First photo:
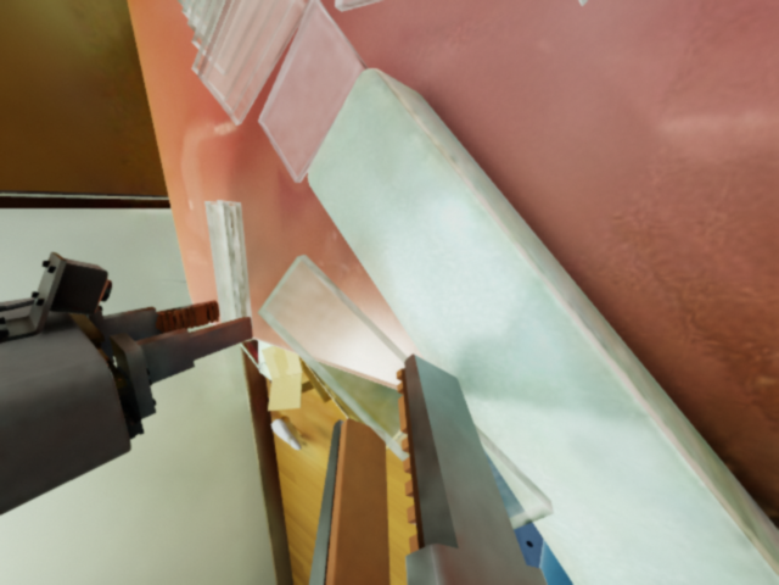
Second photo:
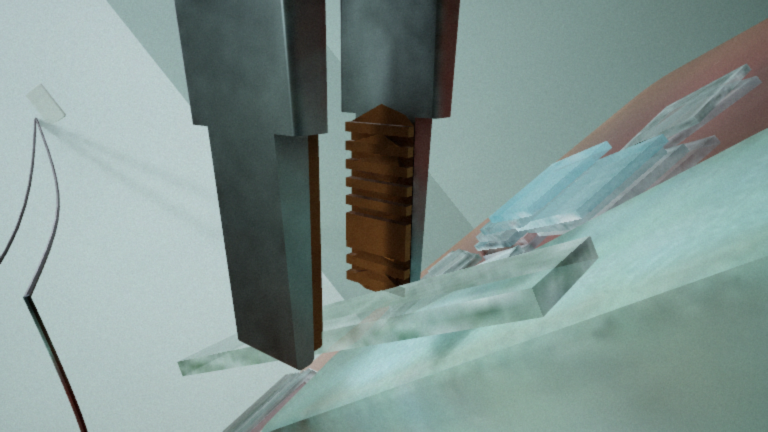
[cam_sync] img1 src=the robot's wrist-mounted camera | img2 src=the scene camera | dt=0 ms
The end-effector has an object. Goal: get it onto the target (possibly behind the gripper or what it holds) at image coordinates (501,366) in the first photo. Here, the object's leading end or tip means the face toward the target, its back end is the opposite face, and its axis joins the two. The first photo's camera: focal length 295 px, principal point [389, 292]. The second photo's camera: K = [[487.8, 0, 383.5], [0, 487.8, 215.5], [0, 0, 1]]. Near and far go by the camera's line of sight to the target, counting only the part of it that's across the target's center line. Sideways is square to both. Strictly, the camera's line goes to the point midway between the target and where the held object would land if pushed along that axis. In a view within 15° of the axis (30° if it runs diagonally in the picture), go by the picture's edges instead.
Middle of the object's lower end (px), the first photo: [396, 396]
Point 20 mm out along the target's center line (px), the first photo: [475, 402]
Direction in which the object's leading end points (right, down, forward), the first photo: [0.32, -0.27, 0.91]
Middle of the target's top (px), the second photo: [478, 305]
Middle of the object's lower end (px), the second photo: [346, 329]
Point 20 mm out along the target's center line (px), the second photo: [423, 237]
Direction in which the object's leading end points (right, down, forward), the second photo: [0.36, 0.93, -0.01]
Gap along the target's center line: 16.1 mm
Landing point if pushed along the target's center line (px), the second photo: [395, 391]
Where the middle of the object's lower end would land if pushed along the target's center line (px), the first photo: [423, 373]
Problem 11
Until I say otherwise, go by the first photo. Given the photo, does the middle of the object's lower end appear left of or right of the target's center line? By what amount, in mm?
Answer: Left, 14.8 mm
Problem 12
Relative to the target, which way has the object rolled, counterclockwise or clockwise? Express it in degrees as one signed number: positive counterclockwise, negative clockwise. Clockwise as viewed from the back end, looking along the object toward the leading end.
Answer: 6
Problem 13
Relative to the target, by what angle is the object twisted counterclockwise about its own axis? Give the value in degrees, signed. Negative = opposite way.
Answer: 6
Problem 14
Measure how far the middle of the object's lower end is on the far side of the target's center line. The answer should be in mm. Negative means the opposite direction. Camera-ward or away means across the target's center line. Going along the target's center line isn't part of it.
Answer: 23.0
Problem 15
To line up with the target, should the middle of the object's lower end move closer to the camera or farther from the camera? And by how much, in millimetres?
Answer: Closer, 23.0 mm
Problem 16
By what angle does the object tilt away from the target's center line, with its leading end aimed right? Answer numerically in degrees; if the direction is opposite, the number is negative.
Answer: -15
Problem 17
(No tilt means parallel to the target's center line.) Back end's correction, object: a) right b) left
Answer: b
